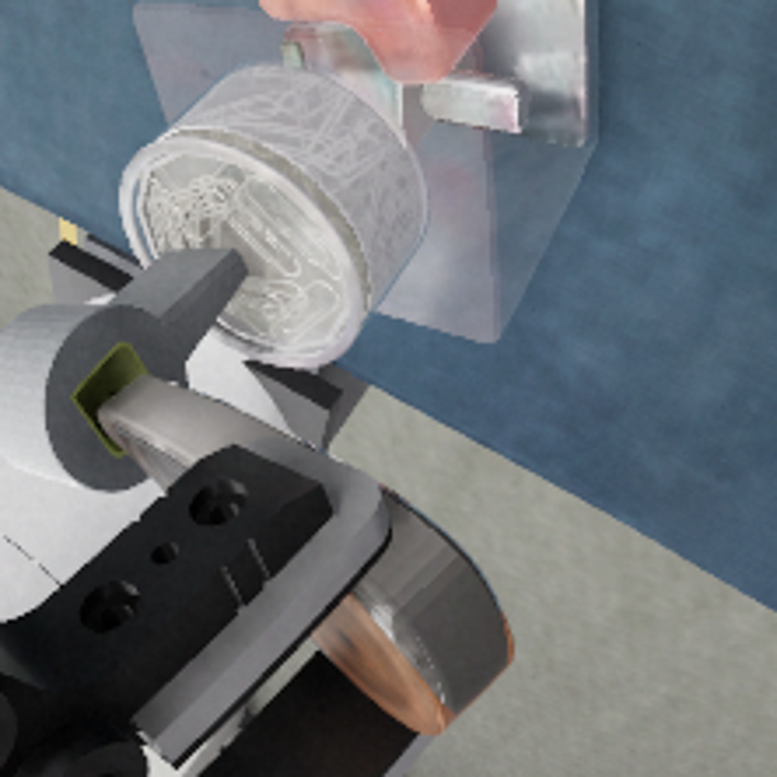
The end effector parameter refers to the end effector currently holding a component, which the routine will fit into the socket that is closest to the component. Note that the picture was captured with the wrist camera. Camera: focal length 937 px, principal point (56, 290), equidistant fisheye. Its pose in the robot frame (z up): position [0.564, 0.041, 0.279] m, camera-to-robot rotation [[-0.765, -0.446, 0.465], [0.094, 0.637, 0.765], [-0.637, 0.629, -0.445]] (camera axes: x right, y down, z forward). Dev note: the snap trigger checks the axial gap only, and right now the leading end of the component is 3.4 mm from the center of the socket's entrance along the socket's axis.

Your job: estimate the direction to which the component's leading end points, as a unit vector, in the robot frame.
[0.85, 0.43, -0.29]
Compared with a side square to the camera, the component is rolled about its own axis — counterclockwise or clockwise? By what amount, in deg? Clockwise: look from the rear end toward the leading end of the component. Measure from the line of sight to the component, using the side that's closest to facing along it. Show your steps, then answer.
Across its leading end, its midline runs from (96, 419) to (150, 377)
Square to the camera, that would run from (101, 425) to (144, 371)
So it's rolled about 18° clockwise
Answer: 18° clockwise
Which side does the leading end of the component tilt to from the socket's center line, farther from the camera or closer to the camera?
Farther
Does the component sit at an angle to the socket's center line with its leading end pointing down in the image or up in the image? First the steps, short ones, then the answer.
Leading end at (123, 398)
50 mm back along its center line: (292, 530)
If it were straight, that would be at (341, 428)
The difference has a component of 107.2 px down in the image
At about 6.96 px/mm, that's 107.2 / 6.96 = 15.4 mm
Its rear end leans asin(15.4 / 50) = 18° that way, so its leading end points up in the image
Answer: Up
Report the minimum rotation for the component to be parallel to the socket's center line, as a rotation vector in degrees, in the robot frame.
[10, -14, 8]
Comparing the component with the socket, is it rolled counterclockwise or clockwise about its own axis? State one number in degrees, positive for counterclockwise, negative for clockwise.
0
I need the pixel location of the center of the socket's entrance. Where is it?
(121, 400)
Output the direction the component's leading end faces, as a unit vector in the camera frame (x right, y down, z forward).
[-0.43, -0.29, 0.86]
